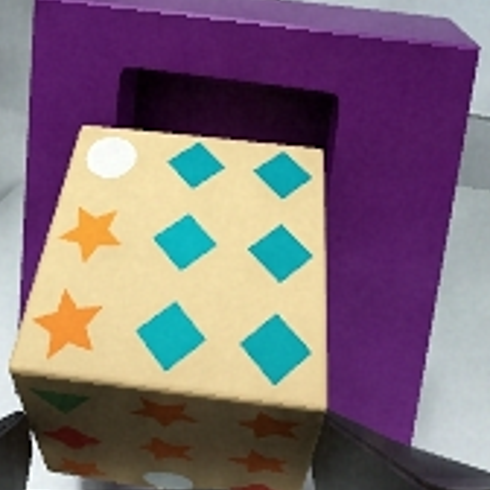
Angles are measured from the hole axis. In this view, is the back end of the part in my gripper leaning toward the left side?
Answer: No
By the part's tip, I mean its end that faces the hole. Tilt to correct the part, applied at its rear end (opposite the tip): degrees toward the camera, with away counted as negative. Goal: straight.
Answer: 29°
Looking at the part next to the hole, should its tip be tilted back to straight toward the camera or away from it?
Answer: Its tip should be tilted back away from the camera.
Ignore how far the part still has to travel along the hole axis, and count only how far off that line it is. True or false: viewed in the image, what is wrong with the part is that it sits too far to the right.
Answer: False
